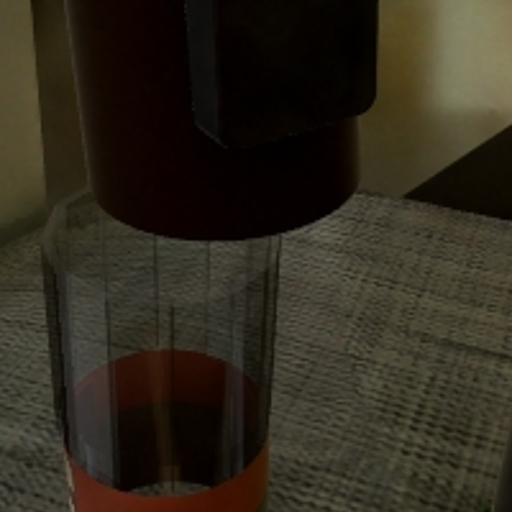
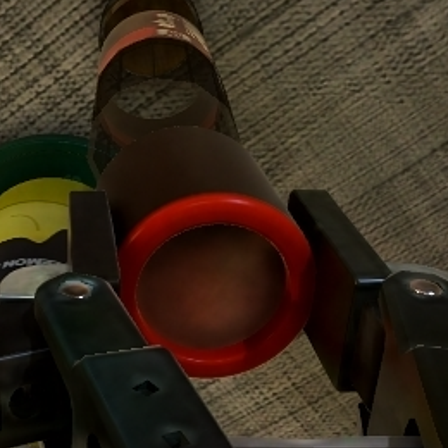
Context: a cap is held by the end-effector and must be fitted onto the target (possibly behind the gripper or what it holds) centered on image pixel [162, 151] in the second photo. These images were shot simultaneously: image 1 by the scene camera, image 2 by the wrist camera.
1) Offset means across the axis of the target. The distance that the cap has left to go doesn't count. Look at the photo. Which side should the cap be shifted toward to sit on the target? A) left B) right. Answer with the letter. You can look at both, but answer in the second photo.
A

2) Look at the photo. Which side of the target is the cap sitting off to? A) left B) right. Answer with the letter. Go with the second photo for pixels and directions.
B

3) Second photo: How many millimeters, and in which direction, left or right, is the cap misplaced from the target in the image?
2.8 mm, right

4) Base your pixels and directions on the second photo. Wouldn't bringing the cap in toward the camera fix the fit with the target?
Yes

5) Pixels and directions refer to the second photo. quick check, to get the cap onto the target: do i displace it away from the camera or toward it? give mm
toward the camera, 12.4 mm

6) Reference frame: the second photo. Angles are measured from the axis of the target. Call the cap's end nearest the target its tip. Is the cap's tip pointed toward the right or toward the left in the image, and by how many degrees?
Toward the left, 5°
